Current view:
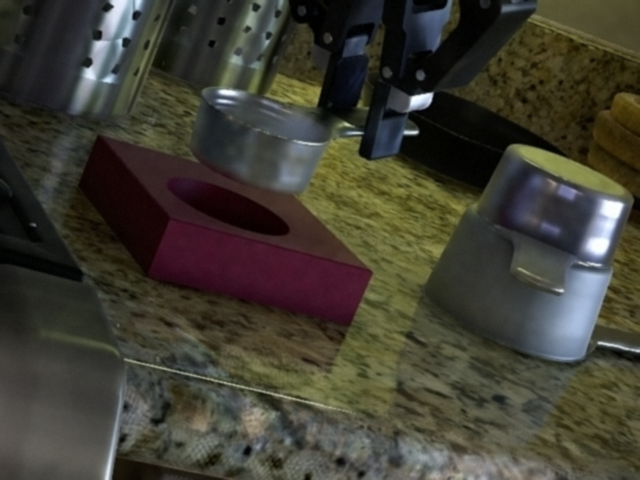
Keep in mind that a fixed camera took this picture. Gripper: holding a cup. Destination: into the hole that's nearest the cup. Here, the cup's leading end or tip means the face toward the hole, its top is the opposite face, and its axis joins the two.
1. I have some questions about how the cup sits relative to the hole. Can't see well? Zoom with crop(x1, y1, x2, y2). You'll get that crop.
crop(150, 70, 390, 310)
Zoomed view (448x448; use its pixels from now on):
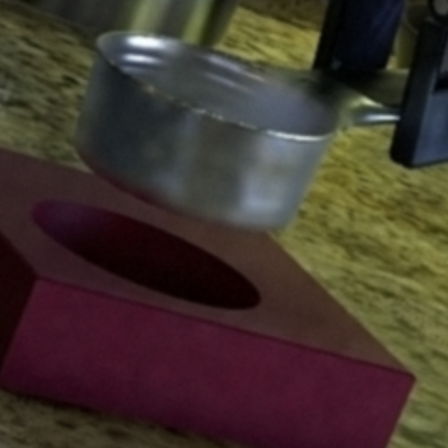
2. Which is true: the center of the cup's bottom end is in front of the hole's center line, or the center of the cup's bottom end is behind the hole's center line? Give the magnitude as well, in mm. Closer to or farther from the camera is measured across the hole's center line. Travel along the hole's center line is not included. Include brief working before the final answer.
Leading end at (181, 185), hole at (145, 254)
Gap along the axis ≈ 17.5 mm
Pushed straight in, it lands at (153, 253)
Its miss has a component of 3.7 px away from the viewer
Scale that way ≈ 1.04 px/mm
Offset = 3.7 / 1.04 = 3.6 mm
Final answer: Behind, 3.6 mm
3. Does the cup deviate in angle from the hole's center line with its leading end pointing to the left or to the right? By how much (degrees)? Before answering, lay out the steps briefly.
Leading end at (181, 185)
20 mm back along its center line: (210, 106)
If it were straight, that would be at (213, 106)
The difference has a component of 3.2 px to the left
At about 4.37 px/mm, that's 3.2 / 4.37 = 0.7 mm
Its top leans asin(0.7 / 20) = 2° that way, so its leading end points to the right
Final answer: Right, 2 deg
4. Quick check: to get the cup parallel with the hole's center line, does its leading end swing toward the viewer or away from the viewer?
Toward
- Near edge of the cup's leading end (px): (169, 215)
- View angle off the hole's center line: 76 deg
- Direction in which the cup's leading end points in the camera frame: [-0.34, 0.89, 0.29]
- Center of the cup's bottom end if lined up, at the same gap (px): (173, 185)
